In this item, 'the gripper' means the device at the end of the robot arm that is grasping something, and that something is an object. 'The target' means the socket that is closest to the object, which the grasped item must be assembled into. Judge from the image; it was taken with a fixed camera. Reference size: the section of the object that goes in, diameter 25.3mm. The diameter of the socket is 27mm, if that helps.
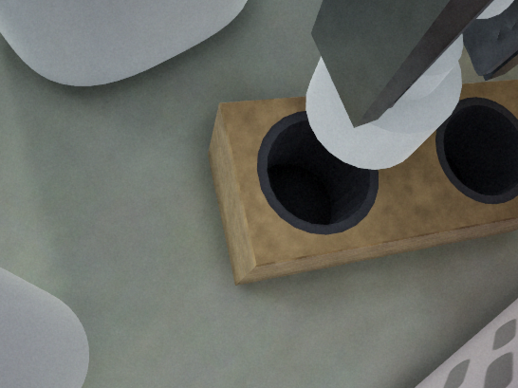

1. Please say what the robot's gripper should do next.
Swing the object's rear end 3 degrees right and 5 degrees toward the bottom of the picture, pivoting on its lower end. Move the object 1.5 mm left and 3.2 mm toward the bottom of the picture. Then push it straight in.
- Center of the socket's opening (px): [320, 171]
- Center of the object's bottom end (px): [365, 112]
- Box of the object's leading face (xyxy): [305, 58, 423, 170]
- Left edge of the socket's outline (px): [265, 165]
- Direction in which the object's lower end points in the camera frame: [-0.24, 0.25, 0.94]
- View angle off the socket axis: 27 degrees
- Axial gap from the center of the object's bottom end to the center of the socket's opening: 26.1 mm
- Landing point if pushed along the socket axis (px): [325, 159]
